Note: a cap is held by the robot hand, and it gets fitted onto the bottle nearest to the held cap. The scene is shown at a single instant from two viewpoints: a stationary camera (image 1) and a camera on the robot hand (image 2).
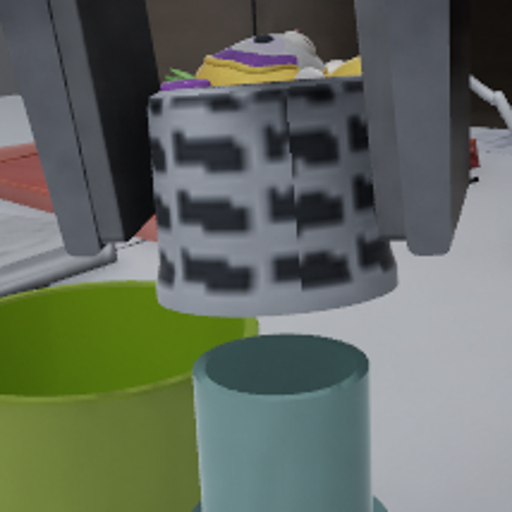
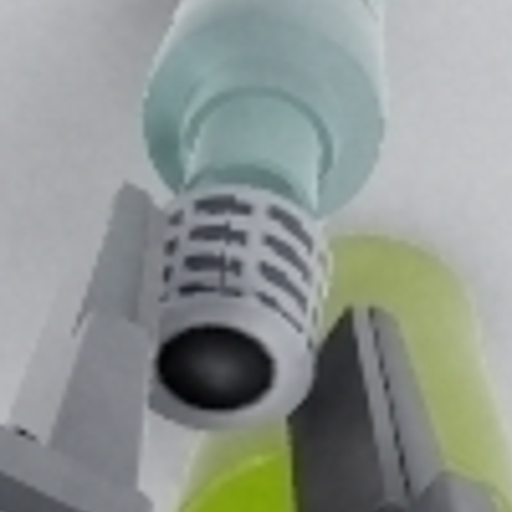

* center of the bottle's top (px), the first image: [280, 364]
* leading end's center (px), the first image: [277, 288]
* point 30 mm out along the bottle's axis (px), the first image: [268, 99]
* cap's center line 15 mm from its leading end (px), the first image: [267, 157]
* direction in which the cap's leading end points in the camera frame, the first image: [0.08, 0.98, 0.17]
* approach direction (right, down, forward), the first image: [0.06, 0.96, 0.27]
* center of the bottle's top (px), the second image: [245, 216]
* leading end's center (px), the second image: [234, 262]
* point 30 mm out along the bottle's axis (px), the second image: [221, 328]
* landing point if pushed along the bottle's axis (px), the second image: [239, 235]
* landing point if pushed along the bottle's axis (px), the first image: [280, 353]
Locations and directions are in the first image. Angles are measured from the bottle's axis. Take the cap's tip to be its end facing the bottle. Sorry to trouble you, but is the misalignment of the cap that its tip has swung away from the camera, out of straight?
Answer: No
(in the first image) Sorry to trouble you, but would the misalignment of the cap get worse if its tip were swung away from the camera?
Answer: No
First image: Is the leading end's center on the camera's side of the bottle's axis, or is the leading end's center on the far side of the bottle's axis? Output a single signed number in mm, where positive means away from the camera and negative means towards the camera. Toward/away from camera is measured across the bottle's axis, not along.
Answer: 3.4
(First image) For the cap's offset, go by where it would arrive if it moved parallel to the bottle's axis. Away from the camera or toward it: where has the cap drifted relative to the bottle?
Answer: Away from it
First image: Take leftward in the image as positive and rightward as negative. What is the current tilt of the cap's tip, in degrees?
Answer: -2°
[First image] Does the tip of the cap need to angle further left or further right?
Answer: Further left
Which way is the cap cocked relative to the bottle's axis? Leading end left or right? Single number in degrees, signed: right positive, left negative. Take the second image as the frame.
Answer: -1
